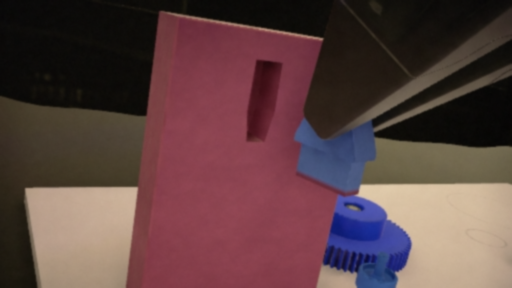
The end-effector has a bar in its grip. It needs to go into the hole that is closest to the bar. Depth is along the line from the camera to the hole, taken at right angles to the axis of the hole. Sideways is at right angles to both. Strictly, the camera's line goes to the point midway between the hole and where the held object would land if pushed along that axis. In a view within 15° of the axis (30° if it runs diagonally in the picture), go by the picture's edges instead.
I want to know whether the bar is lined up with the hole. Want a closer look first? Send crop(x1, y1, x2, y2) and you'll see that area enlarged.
crop(220, 0, 410, 190)
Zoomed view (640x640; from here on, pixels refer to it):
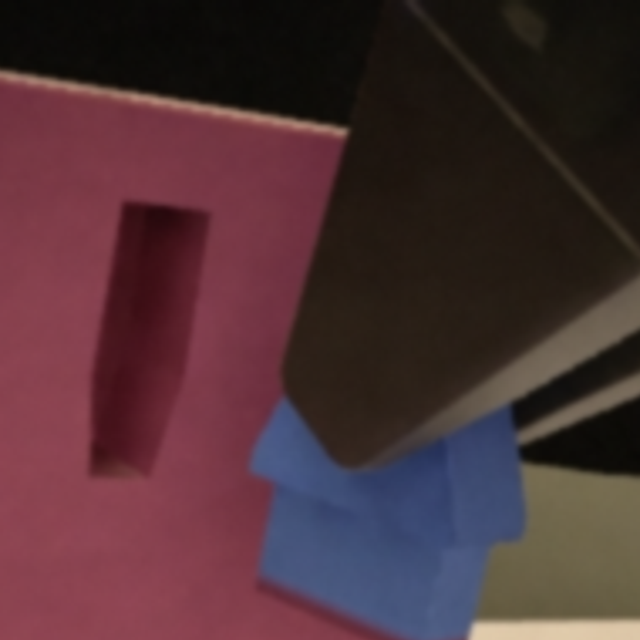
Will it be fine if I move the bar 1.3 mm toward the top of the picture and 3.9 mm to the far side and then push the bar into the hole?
No. That move goes the wrong way. Swing the bar's tail end 7 degrees toward the bottom of the picture and 13 degrees to the near side, pivoting on its leading end. Move the bar 1.3 mm toward the top of the picture and 3.9 mm to the near side. Then slide it straight in.
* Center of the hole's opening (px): (144, 345)
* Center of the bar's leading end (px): (290, 438)
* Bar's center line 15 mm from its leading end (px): (428, 487)
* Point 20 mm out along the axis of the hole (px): (250, 400)
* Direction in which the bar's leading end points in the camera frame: [-0.66, -0.28, 0.70]
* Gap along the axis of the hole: 22.4 mm
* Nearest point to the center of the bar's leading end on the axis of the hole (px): (265, 408)
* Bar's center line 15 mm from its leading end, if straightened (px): (392, 493)
